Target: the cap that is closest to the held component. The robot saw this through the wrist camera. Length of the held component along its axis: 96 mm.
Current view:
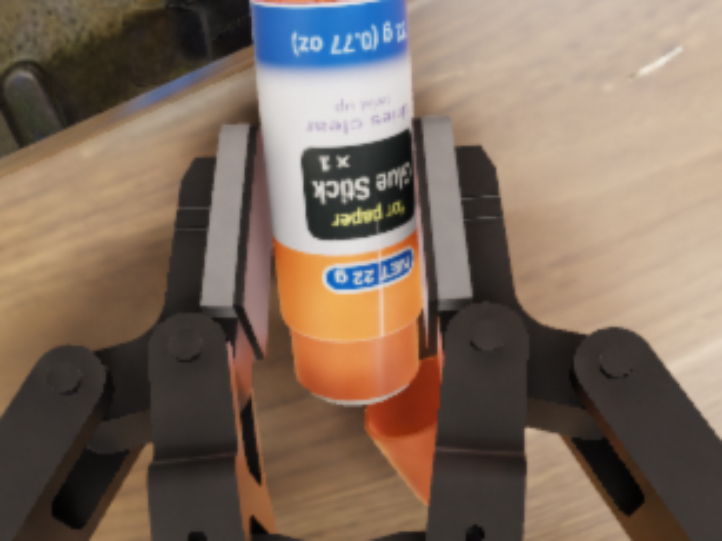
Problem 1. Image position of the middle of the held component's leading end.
(358, 376)
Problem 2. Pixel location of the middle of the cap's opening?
(418, 395)
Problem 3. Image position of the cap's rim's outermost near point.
(438, 421)
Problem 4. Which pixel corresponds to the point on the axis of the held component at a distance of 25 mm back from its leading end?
(348, 268)
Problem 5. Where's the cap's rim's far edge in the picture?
(401, 372)
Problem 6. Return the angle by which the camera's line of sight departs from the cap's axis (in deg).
58
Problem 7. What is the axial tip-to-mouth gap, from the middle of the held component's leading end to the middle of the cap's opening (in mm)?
15
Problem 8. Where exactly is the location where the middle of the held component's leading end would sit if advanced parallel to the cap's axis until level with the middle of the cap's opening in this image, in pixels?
(394, 426)
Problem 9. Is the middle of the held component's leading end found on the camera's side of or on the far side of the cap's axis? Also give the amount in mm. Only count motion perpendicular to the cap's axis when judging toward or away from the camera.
5 mm to the camera's side
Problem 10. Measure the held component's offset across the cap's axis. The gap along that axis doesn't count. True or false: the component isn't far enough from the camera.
True
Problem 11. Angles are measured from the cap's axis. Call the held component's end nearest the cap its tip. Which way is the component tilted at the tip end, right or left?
Left
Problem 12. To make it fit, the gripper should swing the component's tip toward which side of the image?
Right
